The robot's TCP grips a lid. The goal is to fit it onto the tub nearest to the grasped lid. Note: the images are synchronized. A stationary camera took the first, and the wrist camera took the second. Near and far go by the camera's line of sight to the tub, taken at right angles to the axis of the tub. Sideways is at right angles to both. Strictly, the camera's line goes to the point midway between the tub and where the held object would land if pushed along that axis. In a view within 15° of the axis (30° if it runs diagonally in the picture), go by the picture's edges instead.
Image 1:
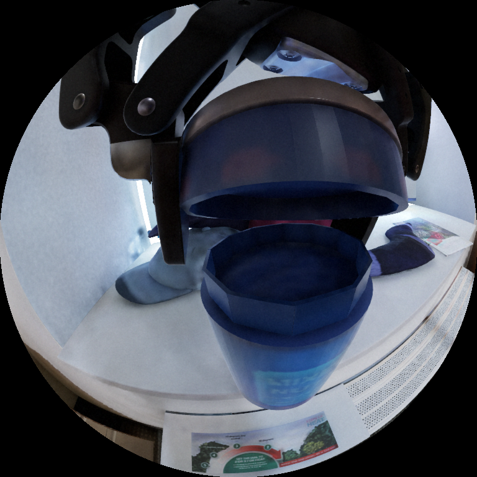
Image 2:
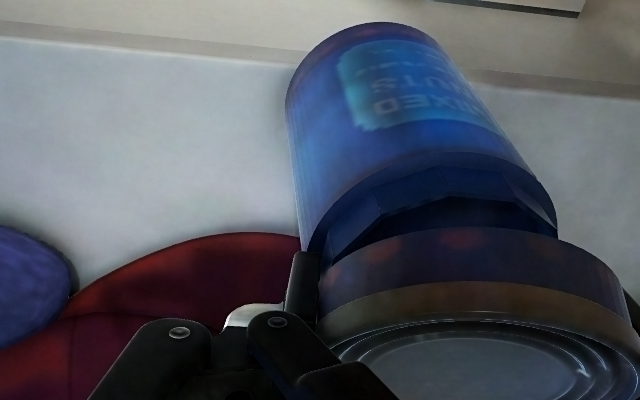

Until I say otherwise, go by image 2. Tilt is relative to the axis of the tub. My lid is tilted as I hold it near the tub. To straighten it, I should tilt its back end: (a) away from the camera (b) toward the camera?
b

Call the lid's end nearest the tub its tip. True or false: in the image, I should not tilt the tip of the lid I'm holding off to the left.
False

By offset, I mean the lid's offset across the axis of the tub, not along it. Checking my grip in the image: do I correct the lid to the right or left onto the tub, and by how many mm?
Left, 2.0 mm

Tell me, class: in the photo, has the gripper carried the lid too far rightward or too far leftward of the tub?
It has carried it too far rightward.

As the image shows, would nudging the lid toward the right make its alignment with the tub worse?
Yes

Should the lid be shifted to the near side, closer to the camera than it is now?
No
